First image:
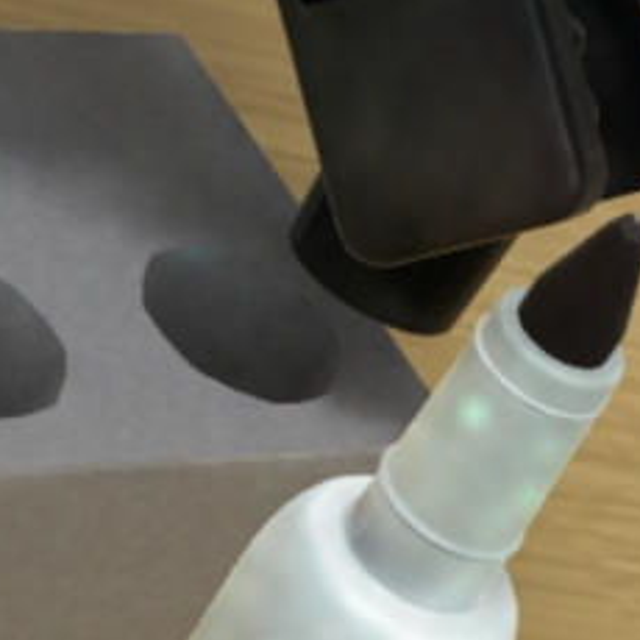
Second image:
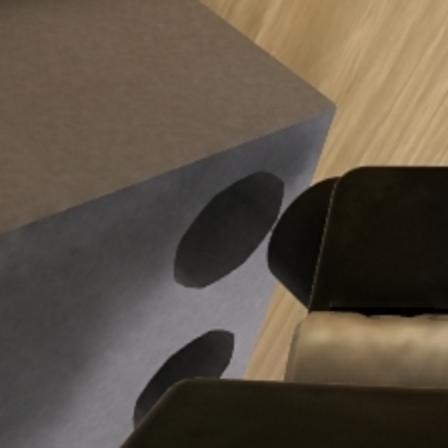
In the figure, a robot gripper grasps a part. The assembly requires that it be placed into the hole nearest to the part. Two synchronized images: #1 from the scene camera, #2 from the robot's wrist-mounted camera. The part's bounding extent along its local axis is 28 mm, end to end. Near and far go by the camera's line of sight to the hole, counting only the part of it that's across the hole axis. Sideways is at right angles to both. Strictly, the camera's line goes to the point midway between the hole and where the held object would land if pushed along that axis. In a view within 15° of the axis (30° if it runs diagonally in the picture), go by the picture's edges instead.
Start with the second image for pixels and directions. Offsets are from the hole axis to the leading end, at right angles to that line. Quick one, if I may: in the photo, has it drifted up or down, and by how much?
Up, 7.2 mm
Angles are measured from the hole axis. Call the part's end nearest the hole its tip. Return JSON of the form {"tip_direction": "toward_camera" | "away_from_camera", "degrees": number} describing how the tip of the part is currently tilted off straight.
{"tip_direction": "away_from_camera", "degrees": 10}
